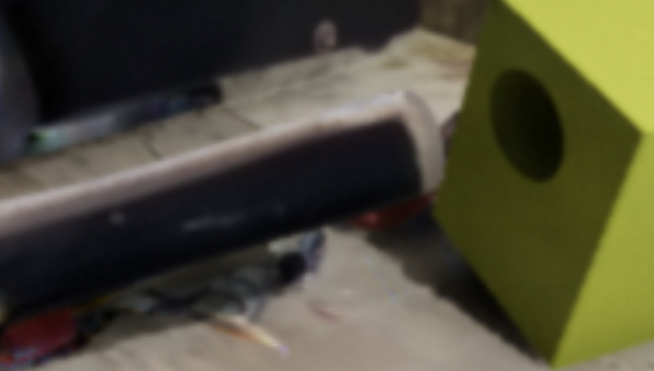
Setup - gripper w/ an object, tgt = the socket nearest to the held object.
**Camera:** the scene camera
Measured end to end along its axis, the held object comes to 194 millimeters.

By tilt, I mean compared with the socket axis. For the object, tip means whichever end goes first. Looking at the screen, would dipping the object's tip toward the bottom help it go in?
Yes

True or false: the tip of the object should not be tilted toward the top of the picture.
True

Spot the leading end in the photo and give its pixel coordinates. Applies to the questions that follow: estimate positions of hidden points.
x=418, y=139

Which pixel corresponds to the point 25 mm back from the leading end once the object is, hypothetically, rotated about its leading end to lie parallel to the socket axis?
x=286, y=167

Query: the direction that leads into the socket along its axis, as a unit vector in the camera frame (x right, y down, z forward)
[0.93, -0.16, 0.33]

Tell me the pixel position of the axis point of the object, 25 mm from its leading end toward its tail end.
x=287, y=178

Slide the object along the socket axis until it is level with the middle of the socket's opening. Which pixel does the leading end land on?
x=511, y=119

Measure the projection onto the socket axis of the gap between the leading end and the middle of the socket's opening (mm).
18.9

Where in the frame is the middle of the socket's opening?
x=525, y=125

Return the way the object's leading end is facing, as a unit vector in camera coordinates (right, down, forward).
[0.93, -0.23, 0.30]
